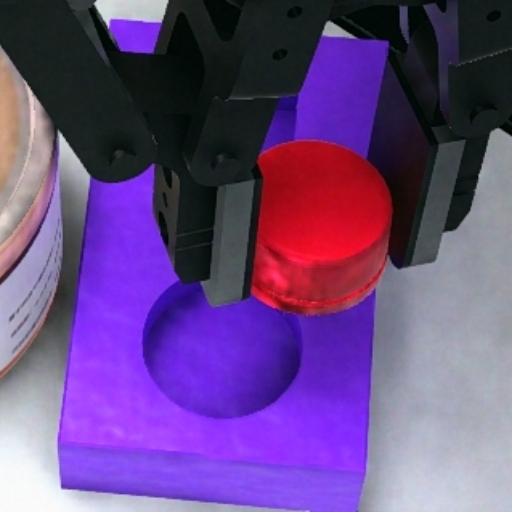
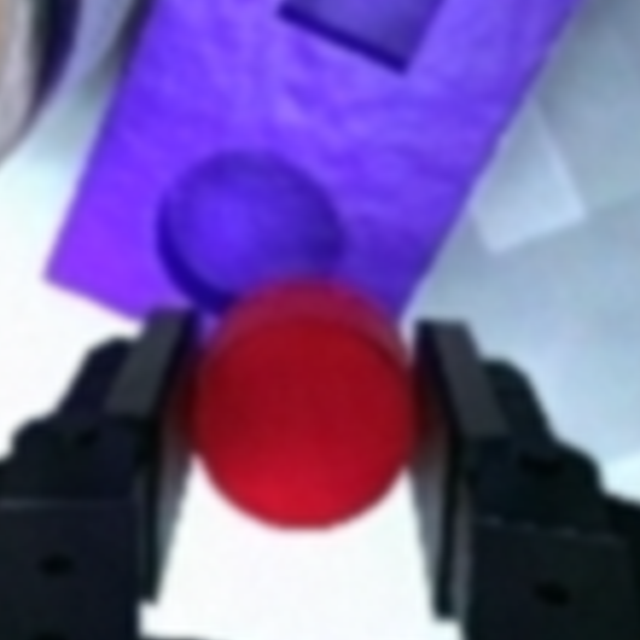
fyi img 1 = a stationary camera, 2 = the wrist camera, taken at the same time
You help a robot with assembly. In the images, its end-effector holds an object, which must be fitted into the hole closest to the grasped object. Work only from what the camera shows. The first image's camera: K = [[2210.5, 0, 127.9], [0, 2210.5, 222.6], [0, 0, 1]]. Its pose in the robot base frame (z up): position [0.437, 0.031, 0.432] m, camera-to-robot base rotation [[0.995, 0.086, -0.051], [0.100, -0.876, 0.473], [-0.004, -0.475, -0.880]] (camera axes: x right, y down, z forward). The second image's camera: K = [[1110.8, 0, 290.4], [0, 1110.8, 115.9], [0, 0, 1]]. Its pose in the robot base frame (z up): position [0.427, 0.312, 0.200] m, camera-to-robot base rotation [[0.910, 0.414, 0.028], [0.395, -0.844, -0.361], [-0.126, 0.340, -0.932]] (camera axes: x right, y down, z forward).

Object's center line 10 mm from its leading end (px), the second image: (303, 413)
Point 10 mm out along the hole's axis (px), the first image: (224, 320)
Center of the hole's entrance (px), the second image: (247, 239)
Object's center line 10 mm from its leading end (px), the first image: (311, 216)
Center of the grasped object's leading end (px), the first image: (306, 250)
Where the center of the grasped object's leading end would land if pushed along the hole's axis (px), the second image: (330, 260)
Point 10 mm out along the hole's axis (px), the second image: (237, 266)
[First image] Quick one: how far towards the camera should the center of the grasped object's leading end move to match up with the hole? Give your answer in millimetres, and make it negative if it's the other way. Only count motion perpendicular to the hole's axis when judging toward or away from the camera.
3.3
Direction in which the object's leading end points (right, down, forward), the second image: [0.03, -0.18, 0.98]
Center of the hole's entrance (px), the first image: (222, 342)
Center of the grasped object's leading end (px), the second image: (305, 382)
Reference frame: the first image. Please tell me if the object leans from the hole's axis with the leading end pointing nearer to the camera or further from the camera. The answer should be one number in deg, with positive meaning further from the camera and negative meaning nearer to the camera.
-11
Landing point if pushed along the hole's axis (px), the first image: (294, 335)
